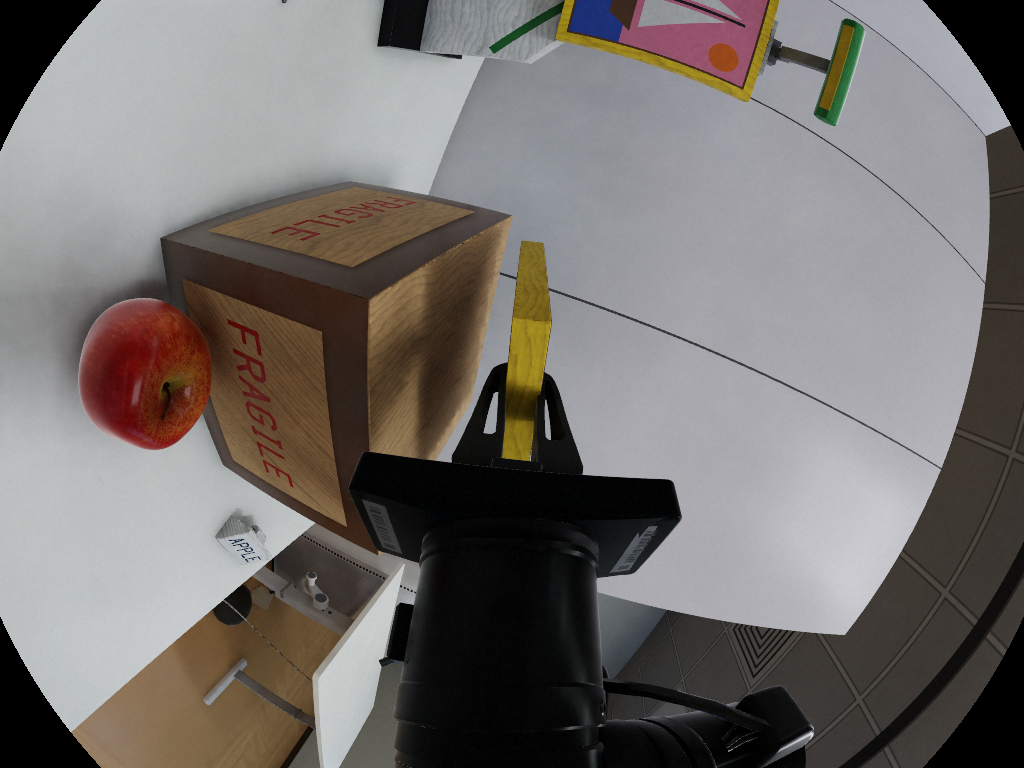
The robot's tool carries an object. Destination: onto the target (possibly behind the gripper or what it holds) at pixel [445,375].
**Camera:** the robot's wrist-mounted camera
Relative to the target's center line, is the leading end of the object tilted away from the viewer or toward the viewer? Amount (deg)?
5° toward
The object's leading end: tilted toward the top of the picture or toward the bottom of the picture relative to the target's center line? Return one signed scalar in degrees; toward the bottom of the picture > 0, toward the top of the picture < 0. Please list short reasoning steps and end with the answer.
Leading end at [505, 393]
10 mm back along its center line: [520, 394]
If it were straight, that would be at [520, 398]
The difference has a component of 3.7 px toward the top of the picture
At about 1.53 px/mm, that's 3.7 / 1.53 = 2.4 mm
Its rear end leans asin(2.4 / 10) = 14° that way, so its leading end points toward the bottom of the picture
Answer: 14
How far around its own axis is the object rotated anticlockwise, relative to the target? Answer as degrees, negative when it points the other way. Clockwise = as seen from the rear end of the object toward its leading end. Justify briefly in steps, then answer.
Across its leading end, its midline runs from [497, 478] to [518, 267]
Matched to the target, that would run from [497, 477] to [517, 268]
So it's rolled about 1° clockwise
Answer: -1
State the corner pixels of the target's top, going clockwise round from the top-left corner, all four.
[370, 299], [513, 215], [471, 401], [379, 556]
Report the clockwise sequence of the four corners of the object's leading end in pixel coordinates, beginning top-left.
[521, 240], [502, 425], [490, 548], [512, 317]
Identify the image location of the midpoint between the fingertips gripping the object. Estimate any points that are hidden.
[522, 373]
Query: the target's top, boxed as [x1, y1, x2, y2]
[370, 215, 513, 556]
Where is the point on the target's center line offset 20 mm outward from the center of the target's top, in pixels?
[471, 384]
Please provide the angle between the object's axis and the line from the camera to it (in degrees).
90
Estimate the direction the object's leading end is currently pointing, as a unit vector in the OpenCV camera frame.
[-0.99, -0.10, -0.01]
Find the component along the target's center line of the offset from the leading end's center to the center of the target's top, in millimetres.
46.5
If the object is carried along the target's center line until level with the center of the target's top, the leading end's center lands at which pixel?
[440, 369]
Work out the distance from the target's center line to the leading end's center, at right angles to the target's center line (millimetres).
15.9
